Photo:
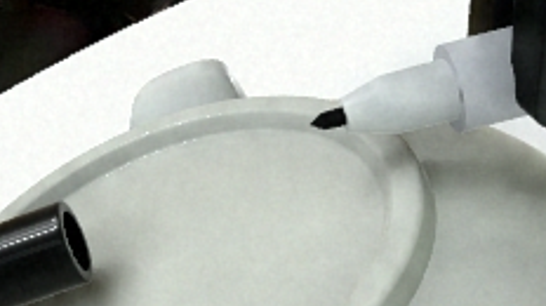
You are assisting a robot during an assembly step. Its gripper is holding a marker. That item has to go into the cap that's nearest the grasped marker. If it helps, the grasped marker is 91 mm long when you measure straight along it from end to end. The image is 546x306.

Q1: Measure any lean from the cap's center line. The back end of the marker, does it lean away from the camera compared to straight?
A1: Yes

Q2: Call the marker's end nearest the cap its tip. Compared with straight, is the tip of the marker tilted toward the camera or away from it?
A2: The tip is tilted 12° toward the camera.

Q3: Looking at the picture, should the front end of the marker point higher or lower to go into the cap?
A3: lower

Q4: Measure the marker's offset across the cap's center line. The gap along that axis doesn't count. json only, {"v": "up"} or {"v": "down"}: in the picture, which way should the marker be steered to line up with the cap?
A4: {"v": "down"}
